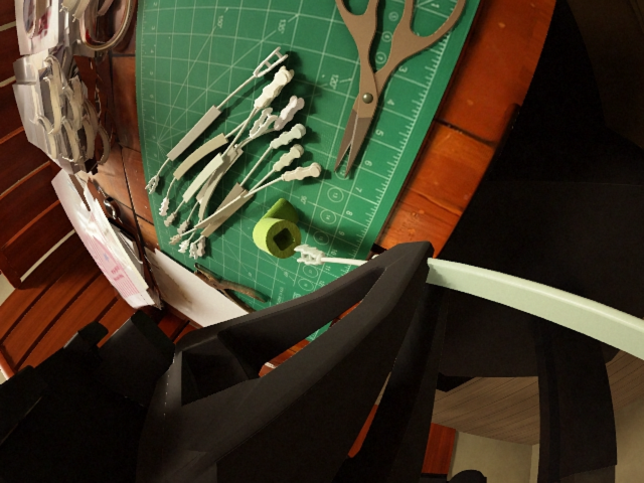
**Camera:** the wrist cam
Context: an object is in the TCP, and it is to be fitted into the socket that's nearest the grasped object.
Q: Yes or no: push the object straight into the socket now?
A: No. Turn the object 22° anticlockwise, as seen from its back end. Shift the object 4.5 mm toward the top of the picture and 4.4 mm toward the viewer. Then guide it straight in.
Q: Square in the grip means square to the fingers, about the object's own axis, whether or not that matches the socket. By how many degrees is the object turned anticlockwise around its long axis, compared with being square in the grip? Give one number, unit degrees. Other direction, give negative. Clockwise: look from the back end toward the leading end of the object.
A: -24
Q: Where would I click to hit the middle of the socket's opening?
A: [283, 239]
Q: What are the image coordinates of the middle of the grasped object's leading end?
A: [300, 252]
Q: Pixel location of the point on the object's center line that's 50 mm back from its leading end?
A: [338, 268]
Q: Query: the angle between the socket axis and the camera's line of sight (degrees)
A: 22°
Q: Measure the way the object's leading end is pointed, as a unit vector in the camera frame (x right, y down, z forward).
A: [-0.45, -0.12, 0.89]
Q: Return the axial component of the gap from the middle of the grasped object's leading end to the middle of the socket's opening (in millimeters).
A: 25.0 mm
